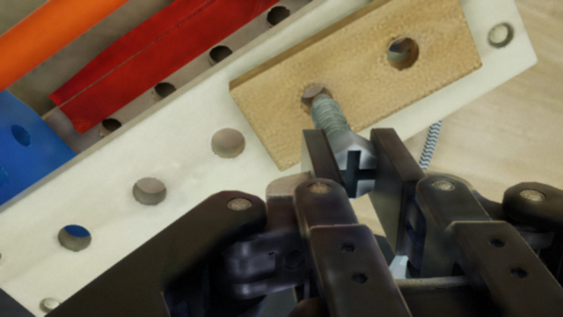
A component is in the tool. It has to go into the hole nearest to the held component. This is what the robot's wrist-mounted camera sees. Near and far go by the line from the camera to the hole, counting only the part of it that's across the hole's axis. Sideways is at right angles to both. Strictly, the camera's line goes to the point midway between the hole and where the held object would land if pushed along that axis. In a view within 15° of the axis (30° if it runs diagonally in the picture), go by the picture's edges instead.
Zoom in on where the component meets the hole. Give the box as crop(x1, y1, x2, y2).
crop(260, 50, 390, 180)
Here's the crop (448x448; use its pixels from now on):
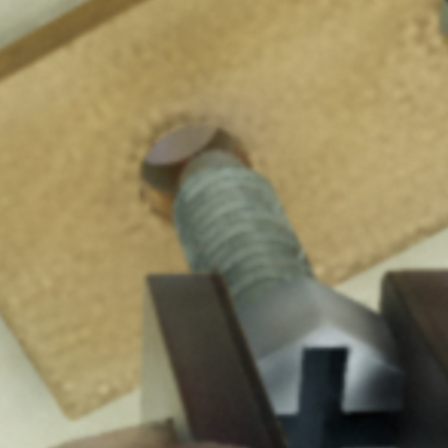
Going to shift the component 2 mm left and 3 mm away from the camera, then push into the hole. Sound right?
Yes. It's already straight, so go ahead.
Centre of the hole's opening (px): (195, 177)
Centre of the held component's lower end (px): (212, 179)
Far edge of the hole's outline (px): (215, 223)
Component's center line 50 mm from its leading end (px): (314, 424)
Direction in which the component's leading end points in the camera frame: [-0.11, -0.50, 0.86]
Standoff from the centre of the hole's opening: 8 mm
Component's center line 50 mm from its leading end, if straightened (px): (313, 416)
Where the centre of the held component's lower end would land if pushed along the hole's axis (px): (200, 151)
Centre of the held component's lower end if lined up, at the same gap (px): (207, 206)
